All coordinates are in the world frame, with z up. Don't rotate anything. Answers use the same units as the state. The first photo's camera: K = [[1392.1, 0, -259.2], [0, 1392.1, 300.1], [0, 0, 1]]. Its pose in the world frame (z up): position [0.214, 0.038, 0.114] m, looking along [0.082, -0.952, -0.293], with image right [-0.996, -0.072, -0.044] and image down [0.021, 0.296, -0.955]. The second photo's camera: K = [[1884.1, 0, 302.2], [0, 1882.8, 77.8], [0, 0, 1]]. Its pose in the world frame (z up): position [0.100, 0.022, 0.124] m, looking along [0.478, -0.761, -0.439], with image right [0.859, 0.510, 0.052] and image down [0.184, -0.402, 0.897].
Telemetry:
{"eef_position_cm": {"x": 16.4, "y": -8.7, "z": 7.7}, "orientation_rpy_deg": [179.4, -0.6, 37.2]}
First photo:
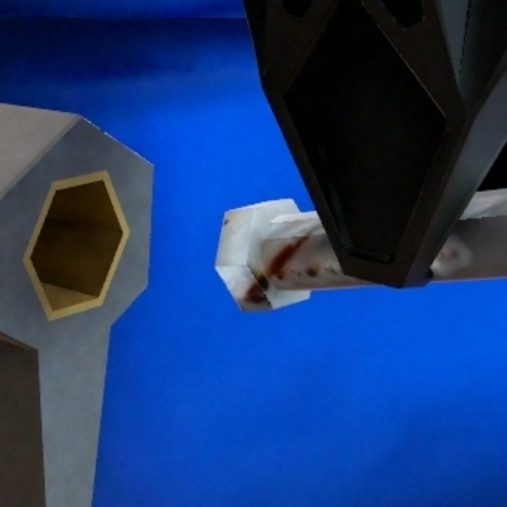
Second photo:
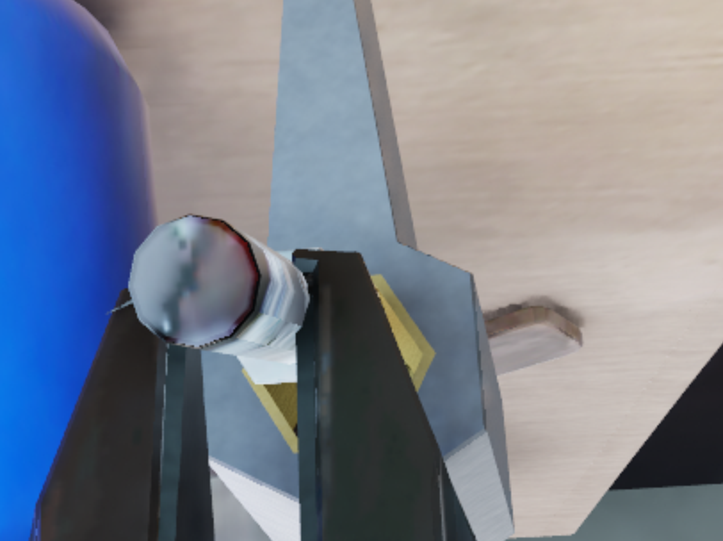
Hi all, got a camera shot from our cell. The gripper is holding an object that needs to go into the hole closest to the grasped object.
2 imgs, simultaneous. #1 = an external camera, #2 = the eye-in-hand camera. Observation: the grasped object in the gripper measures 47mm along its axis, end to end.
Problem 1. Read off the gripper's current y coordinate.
-8.7 cm
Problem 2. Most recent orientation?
[179.4, -0.6, 37.2]
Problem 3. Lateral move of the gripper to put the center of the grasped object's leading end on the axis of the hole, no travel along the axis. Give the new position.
{"x": 16.5, "y": -8.7, "z": 7.4}
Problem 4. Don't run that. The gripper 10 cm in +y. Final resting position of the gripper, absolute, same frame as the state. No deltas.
{"x": 16.4, "y": 1.3, "z": 7.7}
